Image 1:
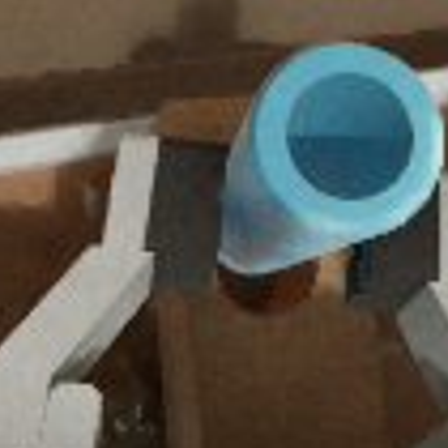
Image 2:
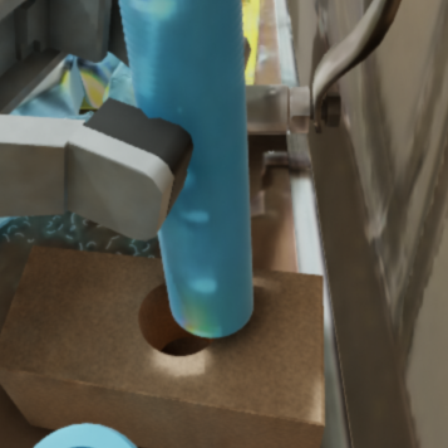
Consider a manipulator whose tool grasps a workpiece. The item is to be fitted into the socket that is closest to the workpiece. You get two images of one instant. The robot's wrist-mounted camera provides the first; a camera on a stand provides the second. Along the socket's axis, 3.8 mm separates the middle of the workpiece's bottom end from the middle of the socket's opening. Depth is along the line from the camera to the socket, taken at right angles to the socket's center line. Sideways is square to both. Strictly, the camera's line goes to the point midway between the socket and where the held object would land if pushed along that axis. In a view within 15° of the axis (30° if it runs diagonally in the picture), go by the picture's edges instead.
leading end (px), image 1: [255, 222]
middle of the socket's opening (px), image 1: [268, 263]
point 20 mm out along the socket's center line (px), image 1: [295, 252]
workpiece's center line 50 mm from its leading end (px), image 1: [288, 192]
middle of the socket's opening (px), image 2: [179, 316]
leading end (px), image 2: [211, 303]
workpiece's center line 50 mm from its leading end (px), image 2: [195, 149]
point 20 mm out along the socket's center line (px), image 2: [171, 275]
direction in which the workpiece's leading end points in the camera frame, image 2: [0.18, 0.78, 0.60]
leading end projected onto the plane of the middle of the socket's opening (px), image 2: [212, 310]
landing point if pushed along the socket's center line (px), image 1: [250, 224]
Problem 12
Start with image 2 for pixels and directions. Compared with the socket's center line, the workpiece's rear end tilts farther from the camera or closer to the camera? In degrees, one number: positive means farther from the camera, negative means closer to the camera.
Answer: +8
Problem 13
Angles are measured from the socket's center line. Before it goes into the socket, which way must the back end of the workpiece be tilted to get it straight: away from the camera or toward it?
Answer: The back end must be tilted 8° toward the camera.
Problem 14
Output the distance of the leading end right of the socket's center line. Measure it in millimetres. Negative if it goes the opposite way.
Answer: +8.5
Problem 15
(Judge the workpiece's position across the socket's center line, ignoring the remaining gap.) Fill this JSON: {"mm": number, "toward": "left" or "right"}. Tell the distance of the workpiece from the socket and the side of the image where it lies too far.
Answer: {"mm": 8.5, "toward": "right"}
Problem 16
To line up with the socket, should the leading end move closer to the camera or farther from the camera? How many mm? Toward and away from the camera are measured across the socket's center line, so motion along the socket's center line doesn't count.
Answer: closer, 0.6 mm
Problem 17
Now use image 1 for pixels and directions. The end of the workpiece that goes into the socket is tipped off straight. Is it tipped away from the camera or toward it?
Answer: away
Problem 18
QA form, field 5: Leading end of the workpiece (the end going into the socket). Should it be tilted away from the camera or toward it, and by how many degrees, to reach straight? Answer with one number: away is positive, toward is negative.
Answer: -8°
